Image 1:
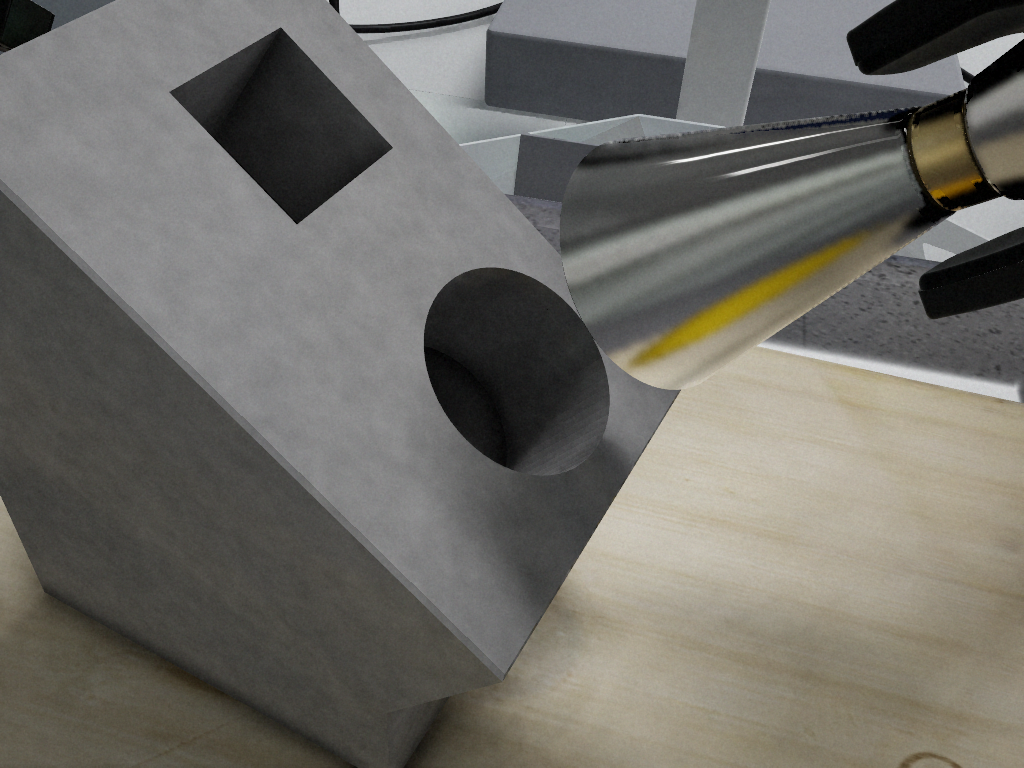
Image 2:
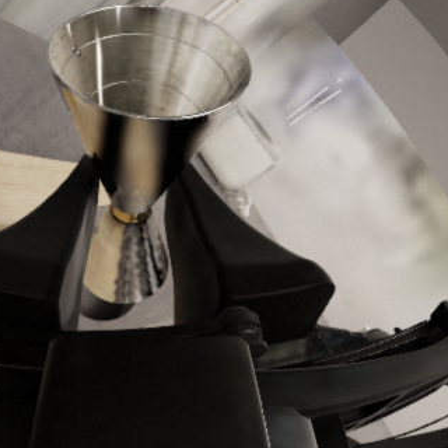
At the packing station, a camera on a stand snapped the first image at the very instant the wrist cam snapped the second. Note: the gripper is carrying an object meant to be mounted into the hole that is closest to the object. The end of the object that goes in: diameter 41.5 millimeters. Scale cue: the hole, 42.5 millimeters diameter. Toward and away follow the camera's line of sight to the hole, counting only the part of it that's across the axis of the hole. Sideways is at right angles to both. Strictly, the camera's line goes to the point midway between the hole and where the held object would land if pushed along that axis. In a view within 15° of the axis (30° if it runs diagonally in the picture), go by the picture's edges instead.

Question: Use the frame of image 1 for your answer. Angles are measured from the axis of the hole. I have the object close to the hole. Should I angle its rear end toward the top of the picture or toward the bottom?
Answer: Top
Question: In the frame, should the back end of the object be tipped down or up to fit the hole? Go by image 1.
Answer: up
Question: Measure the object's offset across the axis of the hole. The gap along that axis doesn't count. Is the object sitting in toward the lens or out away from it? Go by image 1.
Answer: out
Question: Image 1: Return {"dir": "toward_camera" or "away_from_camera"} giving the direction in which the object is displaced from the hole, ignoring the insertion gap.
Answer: {"dir": "away_from_camera"}
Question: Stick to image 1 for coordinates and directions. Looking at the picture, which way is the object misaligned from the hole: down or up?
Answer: Up
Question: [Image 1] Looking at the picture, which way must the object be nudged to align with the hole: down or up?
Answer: Down
